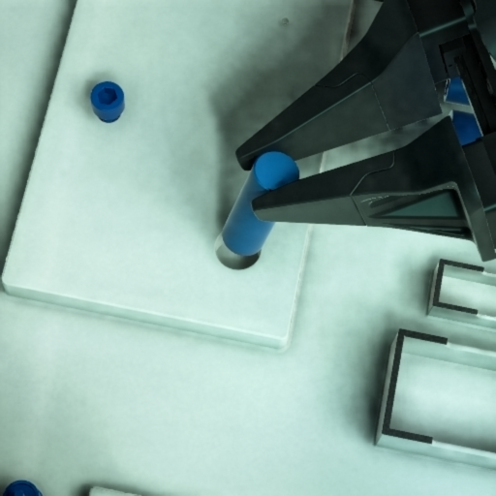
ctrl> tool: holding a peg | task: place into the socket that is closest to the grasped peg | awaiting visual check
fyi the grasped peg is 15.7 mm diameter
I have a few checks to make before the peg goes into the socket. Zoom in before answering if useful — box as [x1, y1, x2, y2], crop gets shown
[190, 170, 340, 320]
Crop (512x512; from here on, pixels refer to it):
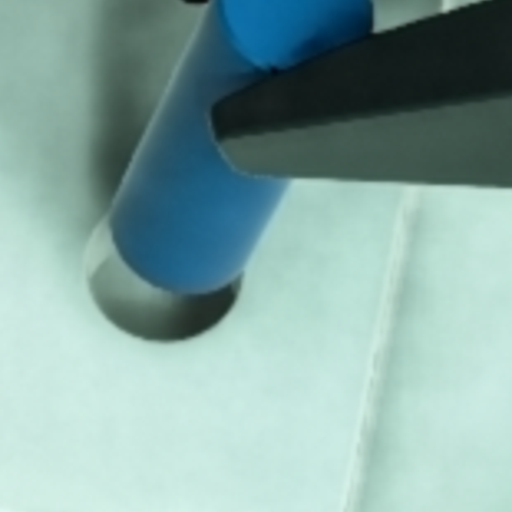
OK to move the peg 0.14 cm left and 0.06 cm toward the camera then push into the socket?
No. Tilt the peg's upper end 10° left and 7° toward the camera, pivoting on its lower end. Then make that move, and slide it straight in.
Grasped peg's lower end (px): (181, 229)
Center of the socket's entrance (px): (164, 266)
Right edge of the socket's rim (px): (242, 275)
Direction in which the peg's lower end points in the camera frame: [-0.23, 0.43, 0.87]
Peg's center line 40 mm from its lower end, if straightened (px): (197, 85)
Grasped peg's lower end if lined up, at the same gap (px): (167, 233)
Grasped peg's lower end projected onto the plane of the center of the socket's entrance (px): (177, 263)
